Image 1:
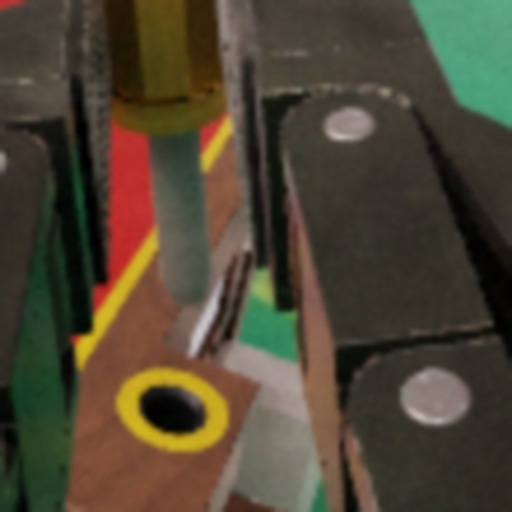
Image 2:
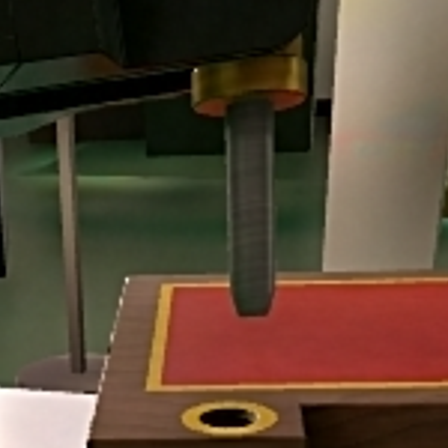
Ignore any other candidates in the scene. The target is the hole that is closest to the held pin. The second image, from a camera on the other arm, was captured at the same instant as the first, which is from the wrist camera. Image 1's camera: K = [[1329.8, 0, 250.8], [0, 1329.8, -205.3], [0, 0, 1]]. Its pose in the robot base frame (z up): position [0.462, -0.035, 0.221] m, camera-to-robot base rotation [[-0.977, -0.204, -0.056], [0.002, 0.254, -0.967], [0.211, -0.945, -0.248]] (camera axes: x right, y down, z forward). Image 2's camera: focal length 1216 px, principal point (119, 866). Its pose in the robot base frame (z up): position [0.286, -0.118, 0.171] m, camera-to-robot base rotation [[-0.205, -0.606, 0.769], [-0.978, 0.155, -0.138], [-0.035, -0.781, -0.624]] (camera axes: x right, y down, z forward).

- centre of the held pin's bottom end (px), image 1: (188, 297)
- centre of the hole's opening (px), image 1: (173, 408)
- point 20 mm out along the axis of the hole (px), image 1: (208, 259)
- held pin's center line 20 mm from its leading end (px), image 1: (173, 139)
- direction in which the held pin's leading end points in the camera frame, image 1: [0.07, 0.97, 0.23]
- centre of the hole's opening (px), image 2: (229, 417)
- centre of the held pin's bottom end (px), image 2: (253, 316)
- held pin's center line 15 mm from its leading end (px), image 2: (251, 187)
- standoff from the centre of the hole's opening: 12 mm
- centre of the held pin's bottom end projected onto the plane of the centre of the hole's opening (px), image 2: (250, 413)
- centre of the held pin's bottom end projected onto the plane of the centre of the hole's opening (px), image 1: (167, 387)

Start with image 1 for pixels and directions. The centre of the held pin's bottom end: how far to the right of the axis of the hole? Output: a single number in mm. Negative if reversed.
-1

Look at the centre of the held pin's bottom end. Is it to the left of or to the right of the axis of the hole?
left

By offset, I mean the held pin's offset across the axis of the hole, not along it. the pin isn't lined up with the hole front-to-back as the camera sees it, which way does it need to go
forward, toward the camera

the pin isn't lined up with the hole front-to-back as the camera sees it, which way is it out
back, away from the camera

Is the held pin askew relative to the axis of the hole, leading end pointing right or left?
right

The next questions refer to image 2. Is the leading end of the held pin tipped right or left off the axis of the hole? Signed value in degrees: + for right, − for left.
3.1

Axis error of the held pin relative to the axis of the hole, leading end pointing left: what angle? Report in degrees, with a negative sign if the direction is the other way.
-3.1
